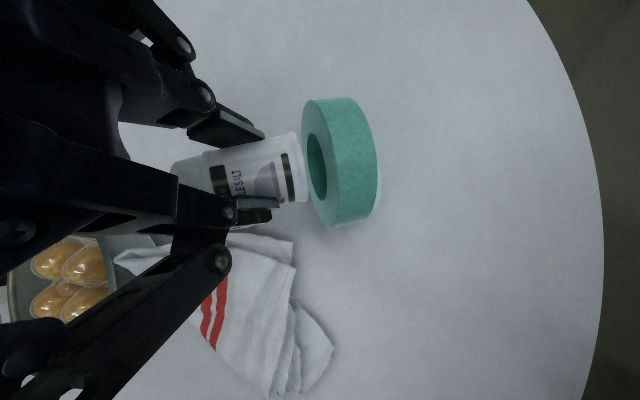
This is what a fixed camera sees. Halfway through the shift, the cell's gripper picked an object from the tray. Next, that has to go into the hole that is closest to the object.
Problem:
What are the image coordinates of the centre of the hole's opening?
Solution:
(315, 167)

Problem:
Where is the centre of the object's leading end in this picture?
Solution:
(301, 167)

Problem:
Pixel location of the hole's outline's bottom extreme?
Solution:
(321, 201)

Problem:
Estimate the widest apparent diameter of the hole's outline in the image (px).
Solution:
69

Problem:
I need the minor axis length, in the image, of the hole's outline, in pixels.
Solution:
17

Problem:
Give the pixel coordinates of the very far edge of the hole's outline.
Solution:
(308, 168)

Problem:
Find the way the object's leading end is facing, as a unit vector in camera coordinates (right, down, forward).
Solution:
[0.96, -0.20, 0.18]

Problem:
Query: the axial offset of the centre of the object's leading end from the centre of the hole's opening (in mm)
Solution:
9.9

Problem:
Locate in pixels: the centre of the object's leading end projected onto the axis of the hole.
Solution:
(301, 170)

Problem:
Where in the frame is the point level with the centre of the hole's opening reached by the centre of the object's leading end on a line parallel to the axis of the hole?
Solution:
(315, 164)

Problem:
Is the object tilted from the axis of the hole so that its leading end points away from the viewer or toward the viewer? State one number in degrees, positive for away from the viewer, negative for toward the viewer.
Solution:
-2.5

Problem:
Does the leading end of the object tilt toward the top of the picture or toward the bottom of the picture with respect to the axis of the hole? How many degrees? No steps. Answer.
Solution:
0.3° up

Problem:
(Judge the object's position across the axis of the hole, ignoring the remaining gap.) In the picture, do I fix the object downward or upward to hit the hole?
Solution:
Fix it downward in the picture.

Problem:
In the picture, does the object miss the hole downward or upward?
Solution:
It misses upward in the picture.

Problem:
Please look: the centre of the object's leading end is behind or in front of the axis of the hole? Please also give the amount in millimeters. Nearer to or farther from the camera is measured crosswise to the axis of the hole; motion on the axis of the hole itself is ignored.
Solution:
Hard to tell from this view: probably between 12.0 mm in front and 0.0 mm. I'd look again from closer, or from another side.
